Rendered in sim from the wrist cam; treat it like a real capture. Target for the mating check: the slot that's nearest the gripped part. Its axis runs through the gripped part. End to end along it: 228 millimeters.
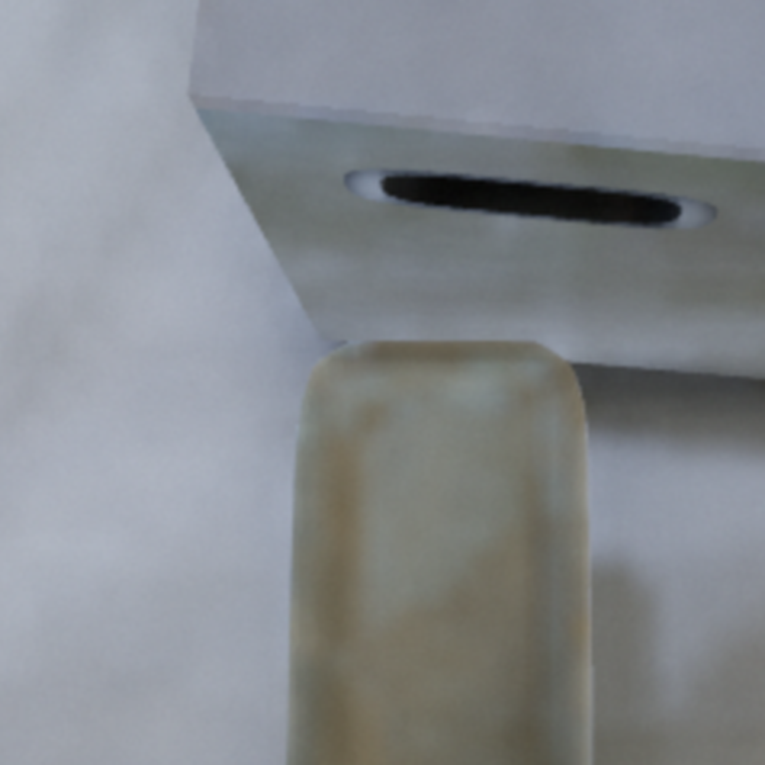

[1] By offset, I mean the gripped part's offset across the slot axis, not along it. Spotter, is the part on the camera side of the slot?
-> Yes
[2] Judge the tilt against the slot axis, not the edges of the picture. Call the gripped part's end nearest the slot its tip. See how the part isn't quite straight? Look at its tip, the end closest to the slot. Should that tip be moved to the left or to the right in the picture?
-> Right
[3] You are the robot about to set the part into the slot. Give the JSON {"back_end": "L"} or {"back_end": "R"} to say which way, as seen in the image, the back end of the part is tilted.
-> {"back_end": "R"}
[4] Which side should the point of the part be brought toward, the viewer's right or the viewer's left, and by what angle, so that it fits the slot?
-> The viewer's right, 5°
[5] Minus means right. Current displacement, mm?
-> 3.9 mm
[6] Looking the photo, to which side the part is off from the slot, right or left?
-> Left
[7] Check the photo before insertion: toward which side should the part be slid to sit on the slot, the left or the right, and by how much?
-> The right, 3.9 mm
